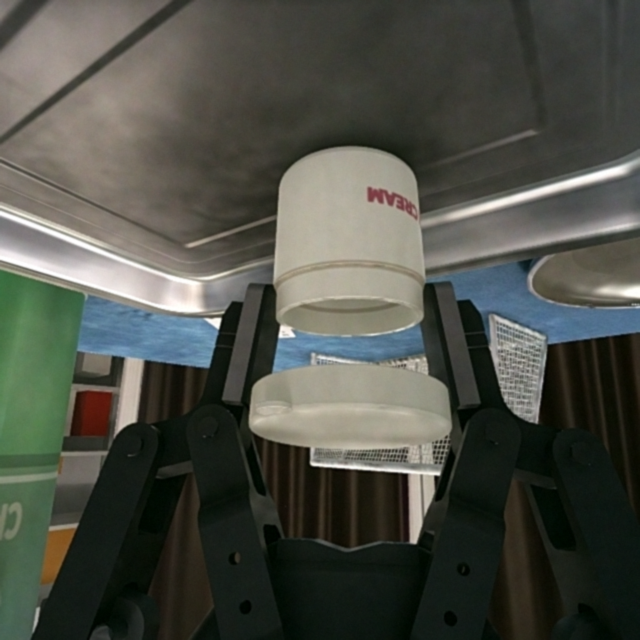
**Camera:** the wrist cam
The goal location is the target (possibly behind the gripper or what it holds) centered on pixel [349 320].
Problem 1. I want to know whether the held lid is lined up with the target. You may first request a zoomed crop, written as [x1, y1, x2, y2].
[210, 170, 570, 530]
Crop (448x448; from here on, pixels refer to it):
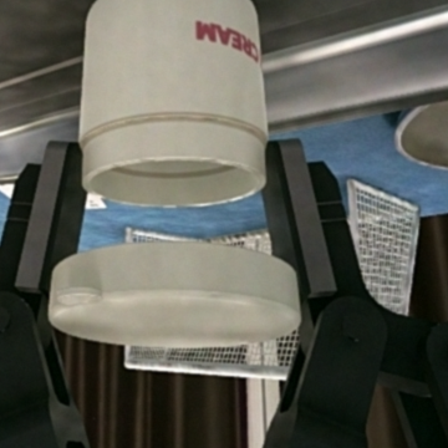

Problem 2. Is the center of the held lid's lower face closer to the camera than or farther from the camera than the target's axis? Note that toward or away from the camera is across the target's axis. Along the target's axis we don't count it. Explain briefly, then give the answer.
Leading end at [172, 280], target at [172, 186]
Gap along the axis ≈ 24.0 mm
Pushed straight on, it lands at [171, 177]
Its miss has a component of 9.3 px closer to the camera
Scale that way ≈ 1.13 px/mm
Offset = 9.3 / 1.13 = 8.2 mm
Answer: closer

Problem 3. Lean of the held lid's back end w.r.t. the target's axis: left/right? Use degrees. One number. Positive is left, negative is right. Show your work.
Leading end at [172, 280]
10 mm back along its center line: [172, 326]
If it were straight, that would be at [173, 327]
The difference has a component of 0.5 px left
At about 4.64 px/mm, that's 0.5 / 4.64 = 0.1 mm
Its back end leans asin(0.1 / 10) = 1° that way, so its leading end points right
Answer: 1

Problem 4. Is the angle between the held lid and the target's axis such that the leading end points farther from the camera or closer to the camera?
farther
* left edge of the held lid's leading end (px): [54, 279]
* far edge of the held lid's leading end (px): [172, 308]
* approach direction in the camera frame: [0.01, -0.96, 0.27]
